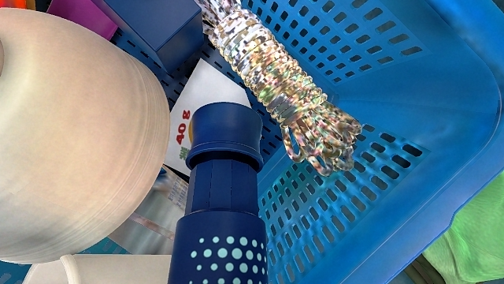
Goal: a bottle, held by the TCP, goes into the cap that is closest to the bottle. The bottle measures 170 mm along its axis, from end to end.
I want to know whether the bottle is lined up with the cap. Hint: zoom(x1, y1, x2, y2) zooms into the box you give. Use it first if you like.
zoom(130, 104, 310, 284)
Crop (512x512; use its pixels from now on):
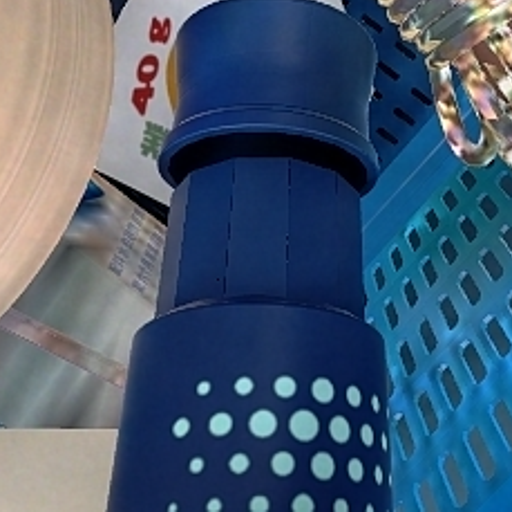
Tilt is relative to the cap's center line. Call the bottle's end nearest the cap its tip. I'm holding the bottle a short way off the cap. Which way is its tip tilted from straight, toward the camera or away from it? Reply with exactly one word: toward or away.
away
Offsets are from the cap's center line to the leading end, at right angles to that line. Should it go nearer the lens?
Yes
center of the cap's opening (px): (269, 176)
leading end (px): (267, 205)
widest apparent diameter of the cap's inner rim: 200 px
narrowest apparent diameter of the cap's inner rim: 79 px
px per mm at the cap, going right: 4.6
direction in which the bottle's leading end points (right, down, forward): [-0.02, -0.81, 0.58]
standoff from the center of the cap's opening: 4.7 mm
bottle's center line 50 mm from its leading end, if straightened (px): (251, 457)
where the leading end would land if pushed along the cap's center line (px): (269, 185)
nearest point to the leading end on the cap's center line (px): (267, 196)
